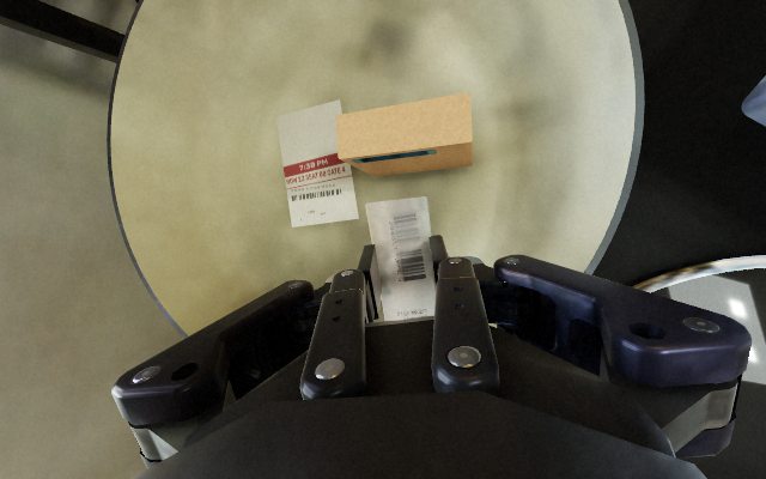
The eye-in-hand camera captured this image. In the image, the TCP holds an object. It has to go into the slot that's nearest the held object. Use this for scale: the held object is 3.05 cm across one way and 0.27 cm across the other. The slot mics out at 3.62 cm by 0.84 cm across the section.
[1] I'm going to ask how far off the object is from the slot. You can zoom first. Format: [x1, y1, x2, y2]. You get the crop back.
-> [240, 90, 560, 410]
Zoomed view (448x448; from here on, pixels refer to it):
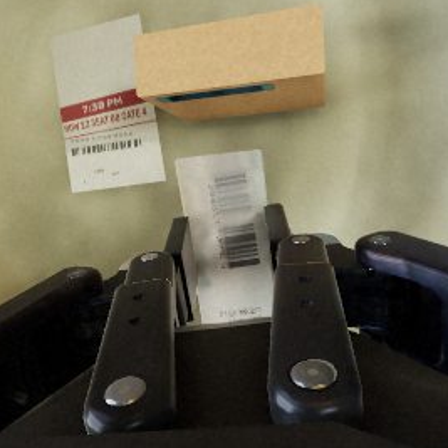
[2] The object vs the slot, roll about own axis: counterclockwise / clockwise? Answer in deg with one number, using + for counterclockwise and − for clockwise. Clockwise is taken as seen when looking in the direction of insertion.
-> -10
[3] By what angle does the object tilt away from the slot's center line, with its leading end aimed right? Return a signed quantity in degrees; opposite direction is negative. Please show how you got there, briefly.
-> Leading end at (217, 153)
50 mm back along its center line: (234, 290)
If it were straight, that would be at (225, 295)
The difference has a component of 9.4 px right
At about 2.8 px/mm, that's 9.4 / 2.8 = 3.4 mm
Its tail end leans asin(3.4 / 50) = 4° that way, so its leading end points left
Final answer: -4
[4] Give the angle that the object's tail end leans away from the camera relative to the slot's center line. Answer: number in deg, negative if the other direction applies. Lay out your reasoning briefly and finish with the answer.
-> If it were straight, the object would be seen about 84° from end-on
It's seen about 90° from end-on
Its tail end leans 90 - 84 = 6° farther from the camera, so its leading end points closer to the camera
Final answer: 6
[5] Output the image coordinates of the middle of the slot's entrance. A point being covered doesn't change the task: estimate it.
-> (214, 93)
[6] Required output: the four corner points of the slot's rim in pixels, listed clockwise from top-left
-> (164, 97), (261, 84), (264, 90), (172, 101)
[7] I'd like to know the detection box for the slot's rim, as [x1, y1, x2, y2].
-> [164, 84, 264, 101]
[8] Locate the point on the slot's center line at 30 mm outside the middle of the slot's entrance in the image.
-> (218, 174)
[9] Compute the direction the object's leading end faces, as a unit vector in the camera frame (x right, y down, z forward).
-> [-0.13, -0.98, -0.12]
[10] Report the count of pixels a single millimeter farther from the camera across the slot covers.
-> 0.6
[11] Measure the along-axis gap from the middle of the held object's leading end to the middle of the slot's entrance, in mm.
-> 23.0 mm
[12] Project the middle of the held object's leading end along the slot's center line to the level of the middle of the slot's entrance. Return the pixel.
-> (213, 87)
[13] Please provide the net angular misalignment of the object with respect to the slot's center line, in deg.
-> 7 deg
